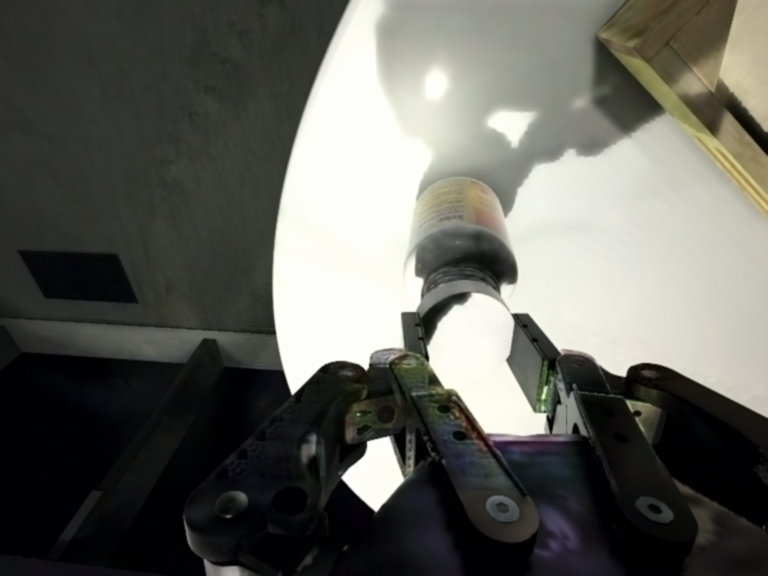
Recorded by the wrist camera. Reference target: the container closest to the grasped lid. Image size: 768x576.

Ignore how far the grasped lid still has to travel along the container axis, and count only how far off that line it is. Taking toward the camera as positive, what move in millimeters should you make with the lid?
-4.8 mm
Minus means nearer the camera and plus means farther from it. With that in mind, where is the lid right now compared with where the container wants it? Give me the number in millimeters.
-4.8 mm
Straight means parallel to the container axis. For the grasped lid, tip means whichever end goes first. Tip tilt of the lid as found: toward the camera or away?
As found, the tip is tilted 12.1° away from the camera.
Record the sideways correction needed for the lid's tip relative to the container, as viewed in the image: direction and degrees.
Right, 8.8°
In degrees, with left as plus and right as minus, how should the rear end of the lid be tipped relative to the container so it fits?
+8.8°
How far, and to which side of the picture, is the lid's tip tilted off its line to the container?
8.8° to the left
